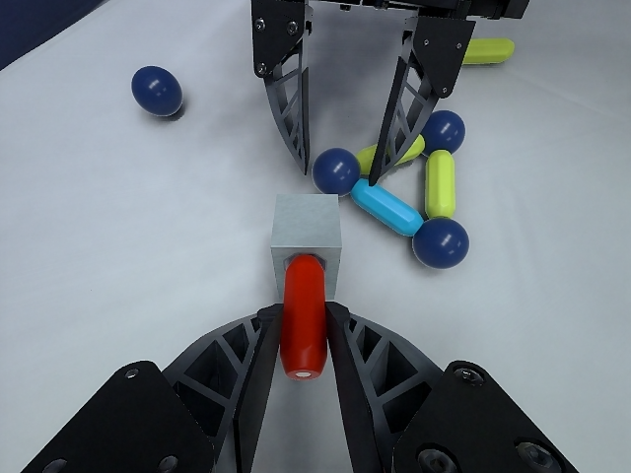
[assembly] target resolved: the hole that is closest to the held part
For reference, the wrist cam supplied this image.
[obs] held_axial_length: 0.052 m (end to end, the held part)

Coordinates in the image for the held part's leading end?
(305, 262)

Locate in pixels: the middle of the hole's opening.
(305, 265)

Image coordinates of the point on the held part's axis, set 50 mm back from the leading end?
(303, 369)

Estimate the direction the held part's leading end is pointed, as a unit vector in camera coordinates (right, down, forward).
[-0.01, -0.73, 0.68]

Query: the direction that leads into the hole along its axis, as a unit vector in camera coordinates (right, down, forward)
[0.00, -0.76, 0.65]

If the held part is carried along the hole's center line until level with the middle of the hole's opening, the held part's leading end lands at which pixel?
(305, 259)

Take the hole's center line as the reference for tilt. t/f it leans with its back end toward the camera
true

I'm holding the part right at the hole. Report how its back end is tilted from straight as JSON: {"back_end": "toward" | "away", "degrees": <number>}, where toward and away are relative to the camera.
{"back_end": "toward", "degrees": 3}

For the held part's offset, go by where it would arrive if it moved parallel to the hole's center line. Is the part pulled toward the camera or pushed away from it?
pulled

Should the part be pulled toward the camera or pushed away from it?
pushed
